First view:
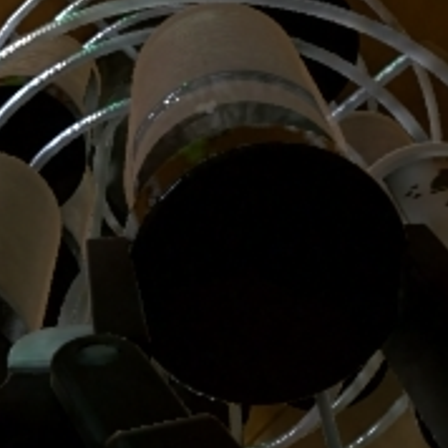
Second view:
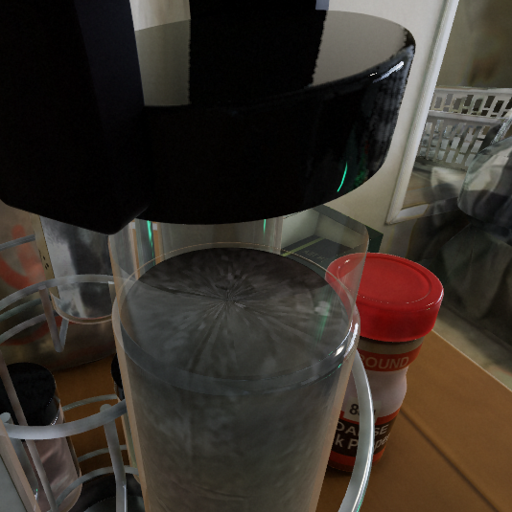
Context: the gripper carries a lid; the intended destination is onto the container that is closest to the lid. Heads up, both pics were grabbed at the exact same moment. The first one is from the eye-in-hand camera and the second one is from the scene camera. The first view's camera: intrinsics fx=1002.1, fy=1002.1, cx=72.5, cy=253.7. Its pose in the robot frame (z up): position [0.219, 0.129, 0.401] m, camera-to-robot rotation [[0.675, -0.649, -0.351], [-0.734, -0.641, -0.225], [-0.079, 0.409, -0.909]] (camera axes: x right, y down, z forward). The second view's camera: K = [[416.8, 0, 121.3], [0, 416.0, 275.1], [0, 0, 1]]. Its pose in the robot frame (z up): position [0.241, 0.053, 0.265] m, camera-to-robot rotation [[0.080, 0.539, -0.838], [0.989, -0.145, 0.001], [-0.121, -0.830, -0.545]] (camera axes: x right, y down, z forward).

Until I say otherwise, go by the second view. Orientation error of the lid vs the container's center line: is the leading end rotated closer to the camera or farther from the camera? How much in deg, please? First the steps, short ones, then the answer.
If it were straight, the lid would be seen about 74° from end-on
It's seen about 67° from end-on
Its rear end leans 74 - 67 = 7° closer to the camera, so its leading end points farther from the camera
Final answer: farther, 7°

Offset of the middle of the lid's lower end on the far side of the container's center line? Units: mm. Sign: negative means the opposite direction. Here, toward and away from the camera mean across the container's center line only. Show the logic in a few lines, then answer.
The second view: leading end at x=212, y=141, container at x=227, y=297
The first view: leading end at x=254, y=254, container at x=236, y=182
Let g be the gap along the axis, d the offset away from the second view's camera, and s the offset to the right in the second view
s ≈ -2.7 mm
In the second view it looks 22.8 mm out along the axis: 0.8 g + 0.6 d + 0.01 s = 22.8
In the first view it looks 0.6 mm across the axis (right is positive): -0.96 d - 0.29 s = 0.6
Solving: g = 28.4 mm, d = 0.2 mm
Final answer: 0.2

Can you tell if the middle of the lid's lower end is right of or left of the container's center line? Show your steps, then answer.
Leading end at x=212, y=141, container at x=227, y=297
Gap along the axis ≈ 28.3 mm
Pushed straight on, it lands at x=212, y=295
Its miss has a component of 15.1 px left
Scale that way ≈ 5.63 px/mm
Offset = 15.1 / 5.63 = 2.7 mm
Final answer: left
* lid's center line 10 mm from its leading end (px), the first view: x=266, y=276
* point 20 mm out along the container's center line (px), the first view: x=244, y=221
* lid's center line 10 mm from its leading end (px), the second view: x=211, y=67
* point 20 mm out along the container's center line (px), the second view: x=229, y=194
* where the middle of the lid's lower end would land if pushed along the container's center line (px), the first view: x=241, y=194
